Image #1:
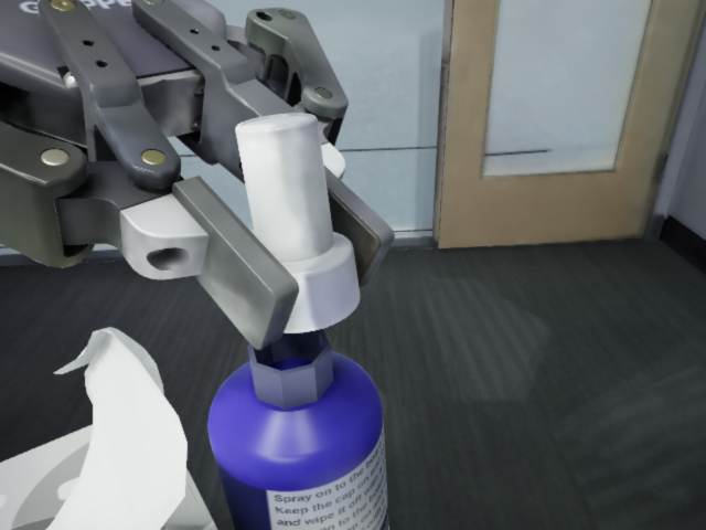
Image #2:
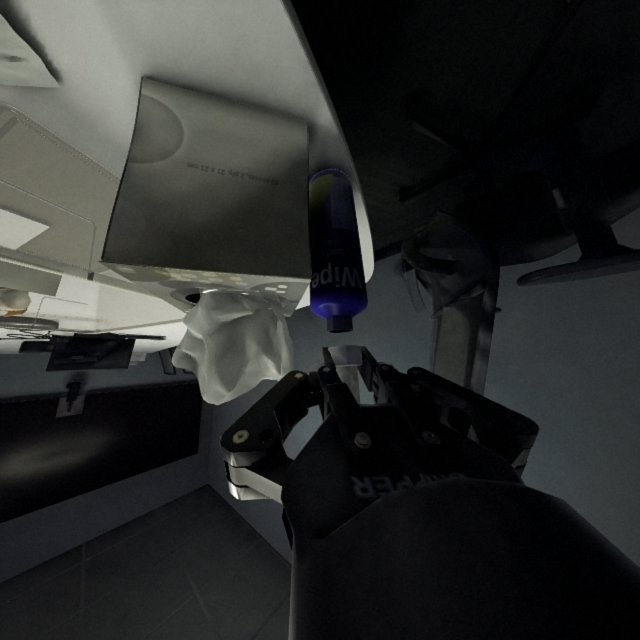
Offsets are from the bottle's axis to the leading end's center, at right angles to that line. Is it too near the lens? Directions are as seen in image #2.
No
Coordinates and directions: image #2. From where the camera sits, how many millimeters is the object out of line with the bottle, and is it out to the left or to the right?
3 mm, to the right
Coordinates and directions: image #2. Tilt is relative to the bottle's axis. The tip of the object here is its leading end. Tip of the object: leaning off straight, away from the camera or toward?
Away
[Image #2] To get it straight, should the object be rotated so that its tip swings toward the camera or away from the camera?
Toward the camera
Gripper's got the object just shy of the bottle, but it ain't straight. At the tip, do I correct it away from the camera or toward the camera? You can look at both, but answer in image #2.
Toward
